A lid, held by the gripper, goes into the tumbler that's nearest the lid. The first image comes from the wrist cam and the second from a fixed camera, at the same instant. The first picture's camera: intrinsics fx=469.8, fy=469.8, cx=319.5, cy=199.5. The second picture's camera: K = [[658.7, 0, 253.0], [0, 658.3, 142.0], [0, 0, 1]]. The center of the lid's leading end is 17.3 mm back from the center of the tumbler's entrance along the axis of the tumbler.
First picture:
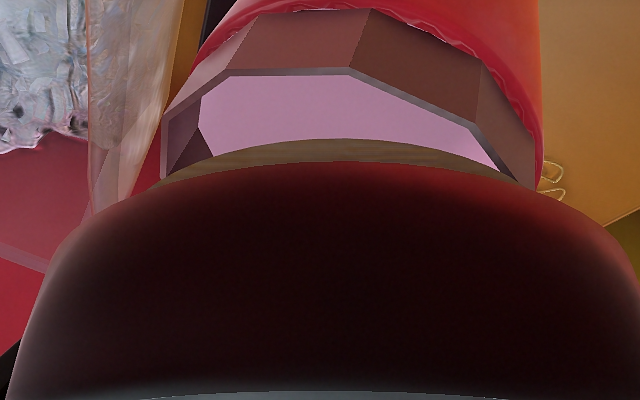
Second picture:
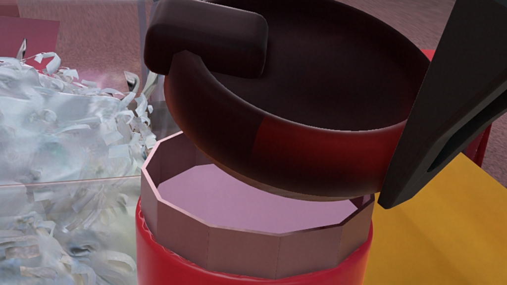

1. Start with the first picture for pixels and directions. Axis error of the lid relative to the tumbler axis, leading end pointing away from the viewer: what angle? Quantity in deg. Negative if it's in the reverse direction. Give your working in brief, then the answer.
If it were straight, the lid would be seen about 63° from end-on
It's seen about 65° from end-on
Its rear end leans 65 - 63 = 2° away from the viewer, so its leading end points toward the viewer
So: -2

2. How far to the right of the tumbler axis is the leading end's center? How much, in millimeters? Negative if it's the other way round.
3.5

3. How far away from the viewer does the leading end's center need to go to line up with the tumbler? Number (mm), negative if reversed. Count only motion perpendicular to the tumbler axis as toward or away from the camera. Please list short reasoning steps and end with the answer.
The first picture: leading end at (334, 278), tumbler at (332, 219)
The second picture: leading end at (292, 123), tumbler at (260, 169)
Let g be the gap along the axis, d the offset away from the first picture's camera, and s the offset to the right in the first picture
s ≈ 3.5 mm
In the first picture it looks 9.6 mm out along the axis: 0.83 g + 0.56 d - 0.01 s = 9.6
In the second picture it looks 16.2 mm out along the axis: 0.88 g - 0.29 d - 0.39 s = 16.2
Solving: g = 17.2 mm, d = -8.3 mm
So: 8.3

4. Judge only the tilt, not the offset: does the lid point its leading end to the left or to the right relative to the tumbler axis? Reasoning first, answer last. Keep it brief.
Leading end at (334, 278)
10 mm back along its center line: (334, 335)
If it were straight, that would be at (319, 332)
The difference has a component of 15.4 px to the right
At about 6.25 px/mm, that's 15.4 / 6.25 = 2.5 mm
Its rear end leans asin(2.5 / 10) = 14° that way, so its leading end points to the left
So: Left

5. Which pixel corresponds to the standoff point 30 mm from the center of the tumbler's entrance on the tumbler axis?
(289, 358)

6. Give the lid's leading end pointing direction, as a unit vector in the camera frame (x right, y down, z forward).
[0.02, -0.83, 0.56]

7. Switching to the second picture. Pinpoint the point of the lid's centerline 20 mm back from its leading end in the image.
(308, 72)

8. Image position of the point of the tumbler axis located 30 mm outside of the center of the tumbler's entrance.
(268, 86)

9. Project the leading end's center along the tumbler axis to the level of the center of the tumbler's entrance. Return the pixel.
(286, 169)

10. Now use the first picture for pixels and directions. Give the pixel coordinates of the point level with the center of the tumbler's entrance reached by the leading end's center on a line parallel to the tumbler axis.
(355, 201)
